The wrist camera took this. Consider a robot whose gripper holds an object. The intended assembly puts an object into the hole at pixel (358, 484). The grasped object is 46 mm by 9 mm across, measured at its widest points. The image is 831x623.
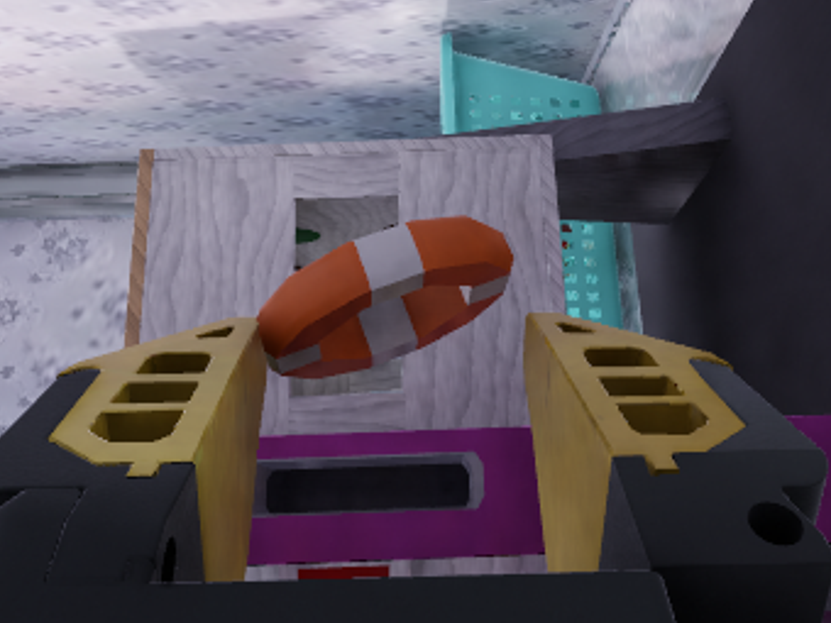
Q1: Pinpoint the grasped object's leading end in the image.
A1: [386, 339]

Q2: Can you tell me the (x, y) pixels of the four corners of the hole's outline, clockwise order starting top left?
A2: [246, 462], [470, 454], [473, 506], [244, 515]

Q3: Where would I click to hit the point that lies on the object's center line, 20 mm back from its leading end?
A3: [387, 306]

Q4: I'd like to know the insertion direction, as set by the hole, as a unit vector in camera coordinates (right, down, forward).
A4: [0.01, 0.41, 0.91]

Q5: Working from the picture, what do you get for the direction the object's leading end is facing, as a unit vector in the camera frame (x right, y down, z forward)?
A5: [-0.05, 0.53, 0.85]

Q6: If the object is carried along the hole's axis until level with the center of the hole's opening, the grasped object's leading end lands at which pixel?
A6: [392, 358]

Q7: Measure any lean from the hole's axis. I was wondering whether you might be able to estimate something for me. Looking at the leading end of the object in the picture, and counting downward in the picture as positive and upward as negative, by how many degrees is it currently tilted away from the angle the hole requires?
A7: +7.4°

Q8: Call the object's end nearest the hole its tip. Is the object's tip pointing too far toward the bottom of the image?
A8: Yes

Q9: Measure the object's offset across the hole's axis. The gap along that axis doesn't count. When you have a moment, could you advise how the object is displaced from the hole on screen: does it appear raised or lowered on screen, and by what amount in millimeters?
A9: Raised, 26 mm

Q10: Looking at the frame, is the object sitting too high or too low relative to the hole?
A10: Too high

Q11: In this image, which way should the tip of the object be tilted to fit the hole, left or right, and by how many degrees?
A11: Right, 3.3 degrees

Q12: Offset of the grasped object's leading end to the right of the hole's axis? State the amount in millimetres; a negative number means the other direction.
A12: 6

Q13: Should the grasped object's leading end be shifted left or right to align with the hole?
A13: Left

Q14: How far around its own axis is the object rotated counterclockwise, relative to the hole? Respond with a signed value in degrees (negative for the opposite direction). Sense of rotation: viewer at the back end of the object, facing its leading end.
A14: 19.3

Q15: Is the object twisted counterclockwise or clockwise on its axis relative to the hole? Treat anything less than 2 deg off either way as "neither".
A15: Counterclockwise

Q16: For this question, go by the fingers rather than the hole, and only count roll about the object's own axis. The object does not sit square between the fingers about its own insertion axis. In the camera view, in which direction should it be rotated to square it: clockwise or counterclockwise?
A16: Clockwise

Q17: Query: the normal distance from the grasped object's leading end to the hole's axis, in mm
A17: 26 mm
